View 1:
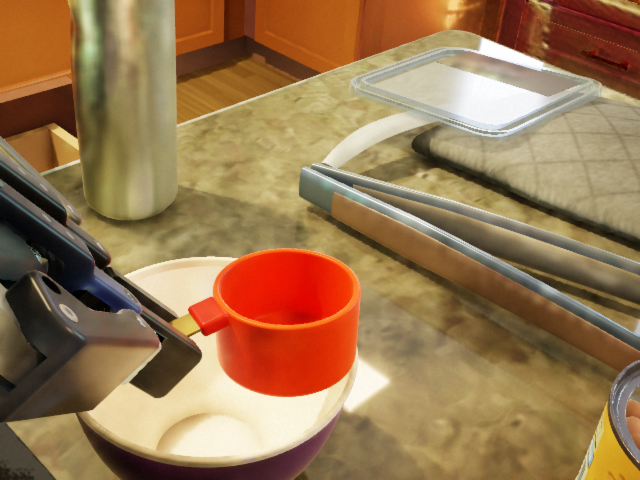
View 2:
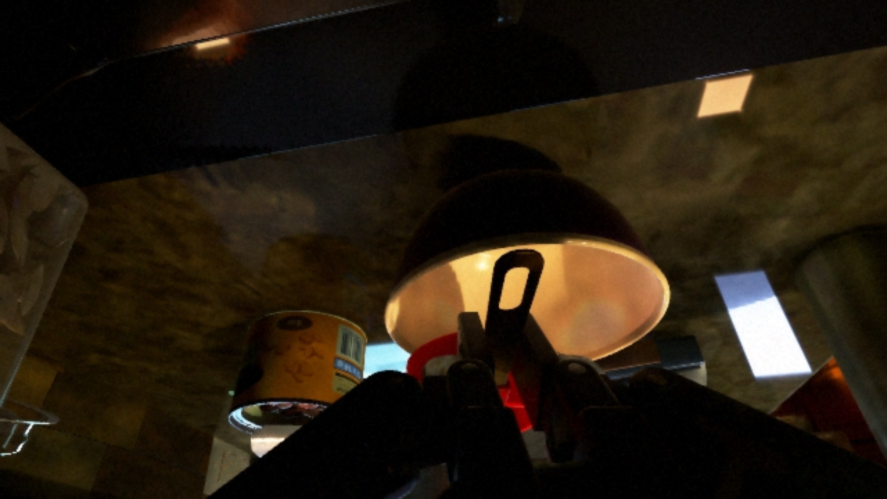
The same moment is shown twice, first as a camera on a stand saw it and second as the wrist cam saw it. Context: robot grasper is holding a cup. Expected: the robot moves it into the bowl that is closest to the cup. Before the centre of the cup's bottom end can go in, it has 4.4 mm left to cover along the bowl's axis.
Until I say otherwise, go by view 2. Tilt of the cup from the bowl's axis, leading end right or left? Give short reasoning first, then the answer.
Leading end at (464, 353)
10 mm back along its center line: (468, 375)
If it were straight, that would be at (466, 375)
The difference has a component of 2.7 px right
At about 2.35 px/mm, that's 2.7 / 2.35 = 1.1 mm
Its rear end leans asin(1.1 / 10) = 6° that way, so its leading end points left
Answer: left

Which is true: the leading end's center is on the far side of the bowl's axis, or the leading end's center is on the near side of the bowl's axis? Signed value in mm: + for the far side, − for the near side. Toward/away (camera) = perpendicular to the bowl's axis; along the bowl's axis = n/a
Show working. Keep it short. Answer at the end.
View 2: leading end at (464, 353), bowl at (523, 323)
View 1: leading end at (286, 356), bowl at (212, 344)
Let g be the gap along the axis, d the offset away from view 2's camera, and s the offset to the right in view 2
s ≈ -25.7 mm
In view 2 it looks 10.3 mm out along the axis: 0.89 g + 0.45 d + 0.03 s = 10.3
In view 1 it looks 27.9 mm across the axis (right is positive): 0.81 d - 0.58 s = 27.9
Solving: g = 4.3 mm, d = 16.0 mm
Answer: 16.0

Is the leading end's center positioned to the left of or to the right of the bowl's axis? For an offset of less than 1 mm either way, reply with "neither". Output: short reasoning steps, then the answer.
Leading end at (464, 353), bowl at (523, 323)
Gap along the axis ≈ 4.4 mm
Pushed straight in, it lands at (464, 343)
Its miss has a component of 60.5 px left
Scale that way ≈ 2.36 px/mm
Offset = 60.5 / 2.36 = 25.6 mm
Answer: left
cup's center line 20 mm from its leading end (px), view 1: (286, 312)
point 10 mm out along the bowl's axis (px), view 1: (212, 324)
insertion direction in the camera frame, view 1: [-0.08, 0.81, 0.58]
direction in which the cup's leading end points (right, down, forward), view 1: [-0.02, 0.87, 0.50]
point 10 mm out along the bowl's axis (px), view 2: (526, 345)
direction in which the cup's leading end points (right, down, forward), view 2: [-0.14, -0.81, 0.57]
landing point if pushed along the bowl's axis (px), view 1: (286, 365)
